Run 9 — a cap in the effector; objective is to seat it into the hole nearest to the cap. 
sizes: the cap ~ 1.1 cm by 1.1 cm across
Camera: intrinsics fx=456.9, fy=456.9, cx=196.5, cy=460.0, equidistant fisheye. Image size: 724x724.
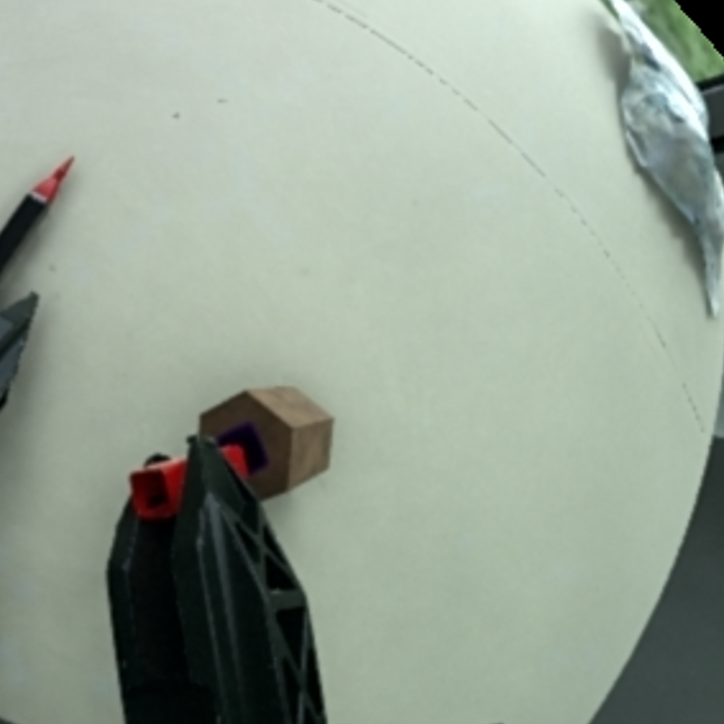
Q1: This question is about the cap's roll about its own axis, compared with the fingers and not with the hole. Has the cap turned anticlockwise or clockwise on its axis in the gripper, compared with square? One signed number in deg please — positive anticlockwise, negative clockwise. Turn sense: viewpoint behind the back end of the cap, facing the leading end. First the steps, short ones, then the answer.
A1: Across its leading end, its midline runs from (227, 446) to (234, 482)
Square in the fingers, that would run from (224, 447) to (237, 481)
So it's rolled about 13° clockwise
Answer: -13
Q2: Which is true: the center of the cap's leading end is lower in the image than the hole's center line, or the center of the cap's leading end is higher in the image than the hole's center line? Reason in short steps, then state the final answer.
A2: Leading end at (230, 464), hole at (241, 451)
Gap along the axis ≈ 7.2 mm
Pushed straight in, it lands at (243, 460)
Its miss has a component of 9.1 px toward the bottom of the picture
Scale that way ≈ 3.46 px/mm
Offset = 9.1 / 3.46 = 2.6 mm
Answer: lower
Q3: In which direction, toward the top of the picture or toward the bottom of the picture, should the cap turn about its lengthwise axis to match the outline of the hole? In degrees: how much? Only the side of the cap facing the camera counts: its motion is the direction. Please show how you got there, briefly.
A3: Across its leading end, its midline runs from (227, 446) to (234, 482)
Matched to the hole, that would run from (223, 447) to (237, 481)
So it's rolled about 13° toward the bottom of the picture
Answer: up, 13 deg
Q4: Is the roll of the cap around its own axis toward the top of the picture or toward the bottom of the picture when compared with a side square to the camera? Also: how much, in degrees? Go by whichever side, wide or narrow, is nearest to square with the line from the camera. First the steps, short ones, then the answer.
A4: Across its leading end, its midline runs from (227, 446) to (234, 482)
Square to the camera, that would run from (224, 447) to (237, 481)
So it's rolled about 10° toward the bottom of the picture
Answer: down, 10 deg
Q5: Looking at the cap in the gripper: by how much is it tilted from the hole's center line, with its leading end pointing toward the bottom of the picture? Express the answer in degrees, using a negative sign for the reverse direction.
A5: -1
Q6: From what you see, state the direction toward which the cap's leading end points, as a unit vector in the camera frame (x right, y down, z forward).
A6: [0.55, -0.17, 0.81]
